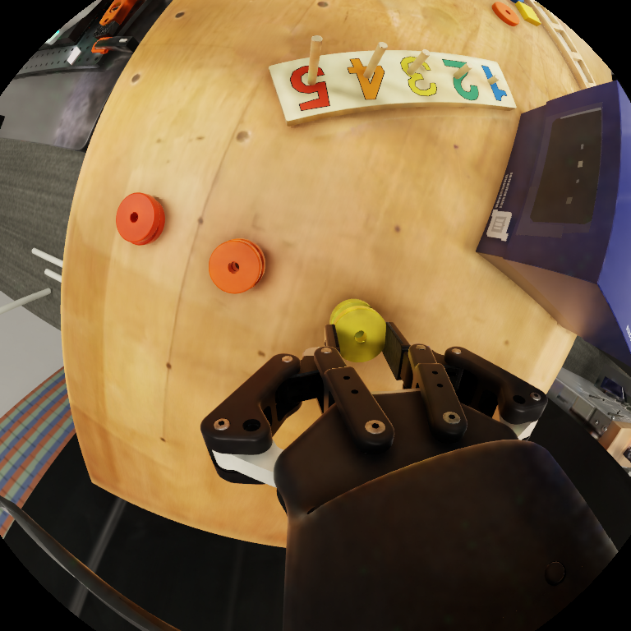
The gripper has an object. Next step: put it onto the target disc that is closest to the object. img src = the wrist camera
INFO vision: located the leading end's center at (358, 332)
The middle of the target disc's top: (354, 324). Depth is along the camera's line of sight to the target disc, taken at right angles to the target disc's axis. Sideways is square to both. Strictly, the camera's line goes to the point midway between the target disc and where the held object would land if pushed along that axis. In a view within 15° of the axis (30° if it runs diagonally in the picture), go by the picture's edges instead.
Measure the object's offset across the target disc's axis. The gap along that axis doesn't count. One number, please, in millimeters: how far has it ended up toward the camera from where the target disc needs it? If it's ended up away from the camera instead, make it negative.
+3.6 mm
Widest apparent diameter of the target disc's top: 48 px
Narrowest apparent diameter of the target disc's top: 44 px
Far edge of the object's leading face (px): (370, 353)
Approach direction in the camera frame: [-0.06, -0.31, 0.95]
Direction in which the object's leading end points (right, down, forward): [-0.01, -0.24, 0.97]
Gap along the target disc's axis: 21.7 mm
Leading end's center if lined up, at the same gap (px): (361, 336)
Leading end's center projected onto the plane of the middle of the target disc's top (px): (351, 321)
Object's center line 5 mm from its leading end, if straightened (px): (359, 335)
